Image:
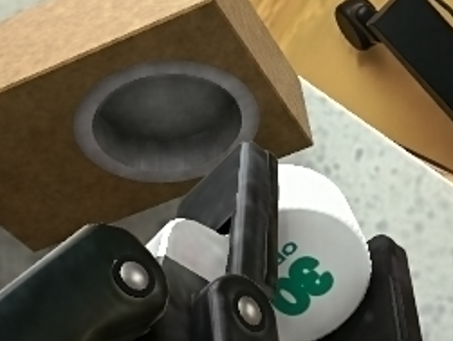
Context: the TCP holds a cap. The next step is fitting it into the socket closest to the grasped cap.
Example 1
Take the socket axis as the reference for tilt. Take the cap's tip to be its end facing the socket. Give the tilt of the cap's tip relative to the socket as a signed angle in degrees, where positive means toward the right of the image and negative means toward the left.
-3°

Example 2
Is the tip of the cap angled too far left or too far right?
Too far left

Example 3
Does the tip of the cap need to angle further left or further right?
Further right

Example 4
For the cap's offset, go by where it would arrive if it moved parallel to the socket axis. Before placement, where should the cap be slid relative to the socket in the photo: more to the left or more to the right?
It should be slid more to the left.

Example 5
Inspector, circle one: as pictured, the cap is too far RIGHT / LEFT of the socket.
Right

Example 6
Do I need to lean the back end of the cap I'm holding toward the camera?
No.

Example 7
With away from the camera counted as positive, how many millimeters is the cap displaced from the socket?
-2.3 mm
